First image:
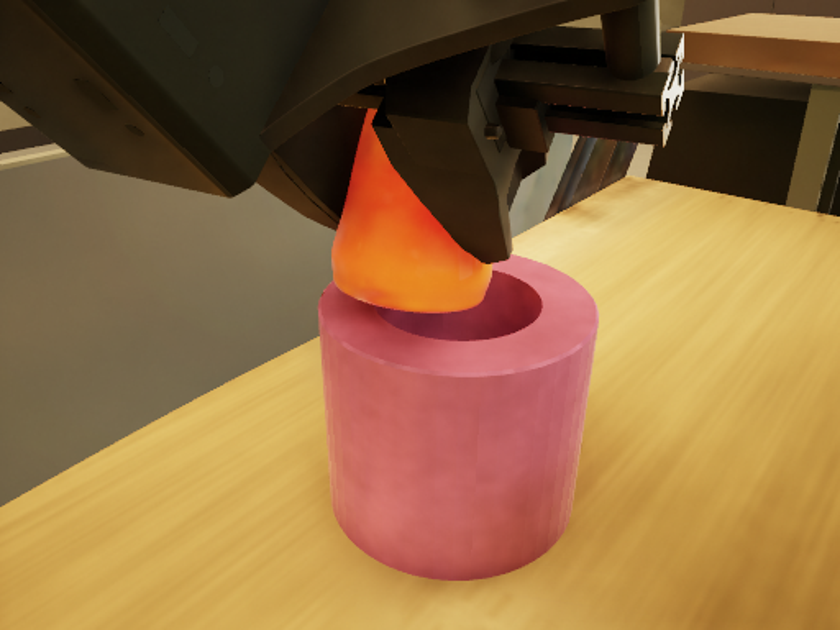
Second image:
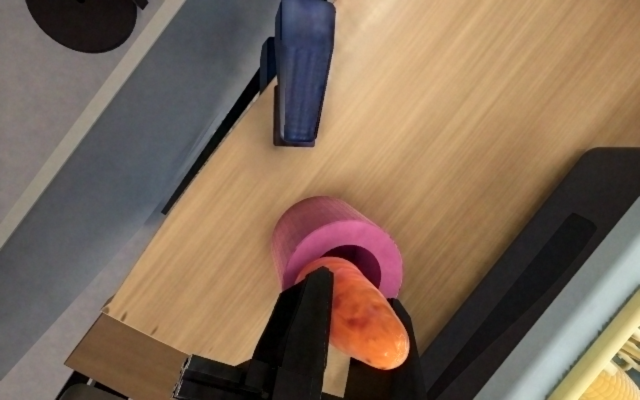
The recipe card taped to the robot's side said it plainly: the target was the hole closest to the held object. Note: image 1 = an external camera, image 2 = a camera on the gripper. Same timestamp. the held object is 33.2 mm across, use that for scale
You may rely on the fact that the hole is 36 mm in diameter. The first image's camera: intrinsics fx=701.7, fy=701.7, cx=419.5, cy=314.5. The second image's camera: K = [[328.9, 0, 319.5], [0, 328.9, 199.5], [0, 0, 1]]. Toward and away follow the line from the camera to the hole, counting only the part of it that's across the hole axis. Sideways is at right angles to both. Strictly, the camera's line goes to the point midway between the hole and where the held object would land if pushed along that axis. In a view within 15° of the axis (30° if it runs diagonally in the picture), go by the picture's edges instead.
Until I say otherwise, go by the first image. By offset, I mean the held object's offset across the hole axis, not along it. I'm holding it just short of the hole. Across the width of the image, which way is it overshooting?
To the left.

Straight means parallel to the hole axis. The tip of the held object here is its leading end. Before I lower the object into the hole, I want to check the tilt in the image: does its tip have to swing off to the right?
Yes

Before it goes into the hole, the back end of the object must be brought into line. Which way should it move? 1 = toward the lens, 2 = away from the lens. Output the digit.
1

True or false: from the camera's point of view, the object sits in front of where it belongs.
True
